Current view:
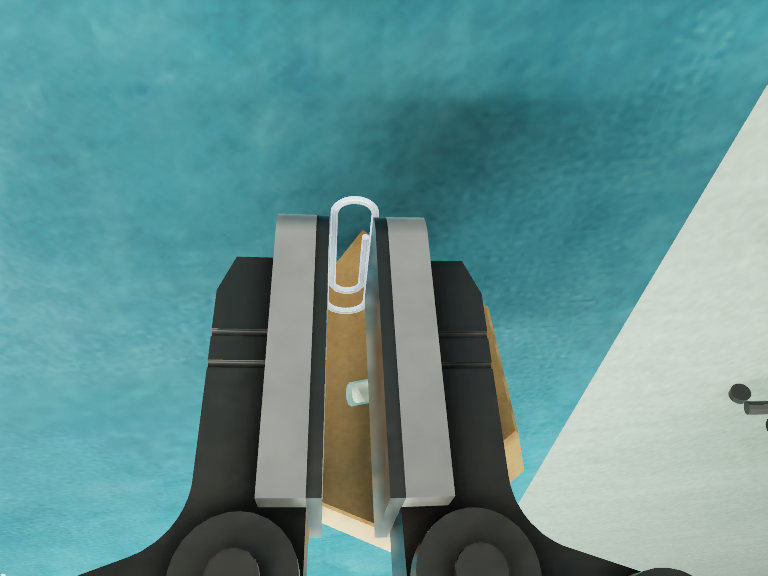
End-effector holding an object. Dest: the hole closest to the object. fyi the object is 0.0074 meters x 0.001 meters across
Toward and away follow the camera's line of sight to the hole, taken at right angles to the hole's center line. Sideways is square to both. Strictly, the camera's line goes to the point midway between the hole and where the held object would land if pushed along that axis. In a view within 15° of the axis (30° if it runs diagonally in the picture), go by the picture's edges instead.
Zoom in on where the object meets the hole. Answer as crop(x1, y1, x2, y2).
crop(190, 180, 450, 440)
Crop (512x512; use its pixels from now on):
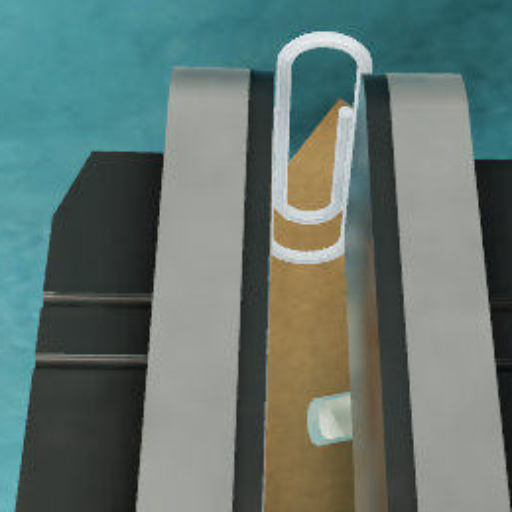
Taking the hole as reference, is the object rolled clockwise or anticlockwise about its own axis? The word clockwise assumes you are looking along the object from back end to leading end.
clockwise
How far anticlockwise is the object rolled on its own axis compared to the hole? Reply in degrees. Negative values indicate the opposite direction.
-5
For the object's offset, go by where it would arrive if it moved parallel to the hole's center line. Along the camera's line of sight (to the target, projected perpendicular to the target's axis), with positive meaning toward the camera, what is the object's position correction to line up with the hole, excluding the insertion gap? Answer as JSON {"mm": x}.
{"mm": 2}
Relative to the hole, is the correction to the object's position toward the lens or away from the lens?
Toward the lens
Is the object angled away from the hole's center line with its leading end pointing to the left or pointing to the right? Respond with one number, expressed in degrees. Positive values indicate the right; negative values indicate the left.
-15
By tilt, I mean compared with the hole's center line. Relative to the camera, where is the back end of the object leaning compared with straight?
Toward the camera
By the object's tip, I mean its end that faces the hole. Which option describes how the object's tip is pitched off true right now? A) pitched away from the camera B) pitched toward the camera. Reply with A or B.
A
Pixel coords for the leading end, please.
(305, 260)
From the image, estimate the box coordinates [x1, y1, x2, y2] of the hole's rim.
[319, 383, 426, 438]
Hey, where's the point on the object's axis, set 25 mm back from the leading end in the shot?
(317, 63)
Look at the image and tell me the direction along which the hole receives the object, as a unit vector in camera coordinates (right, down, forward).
[0.22, 0.57, 0.79]
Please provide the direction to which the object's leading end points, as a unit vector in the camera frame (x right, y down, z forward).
[-0.08, 0.56, 0.83]
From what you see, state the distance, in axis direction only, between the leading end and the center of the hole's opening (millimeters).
24 mm
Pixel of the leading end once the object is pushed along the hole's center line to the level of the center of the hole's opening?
(370, 392)
